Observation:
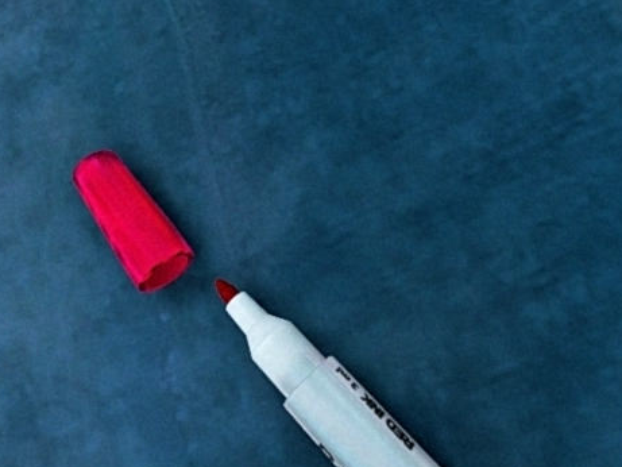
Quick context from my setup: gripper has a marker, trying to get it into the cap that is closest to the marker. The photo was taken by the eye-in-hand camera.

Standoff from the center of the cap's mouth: 0.99 cm
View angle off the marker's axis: 71.0°
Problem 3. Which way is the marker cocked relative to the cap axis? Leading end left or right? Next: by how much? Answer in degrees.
Left, 5.8°
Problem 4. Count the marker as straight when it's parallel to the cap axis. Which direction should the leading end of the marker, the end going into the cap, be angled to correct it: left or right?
right
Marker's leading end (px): (217, 280)
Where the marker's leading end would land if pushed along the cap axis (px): (195, 251)
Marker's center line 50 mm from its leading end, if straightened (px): (350, 462)
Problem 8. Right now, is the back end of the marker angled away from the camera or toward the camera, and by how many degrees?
Toward the camera, 2.8 degrees
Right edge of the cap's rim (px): (187, 257)
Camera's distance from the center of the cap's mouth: 14.0 cm
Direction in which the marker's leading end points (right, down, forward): [-0.65, -0.62, 0.43]
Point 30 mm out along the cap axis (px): (235, 371)
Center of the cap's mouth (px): (167, 272)
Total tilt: 6.4°
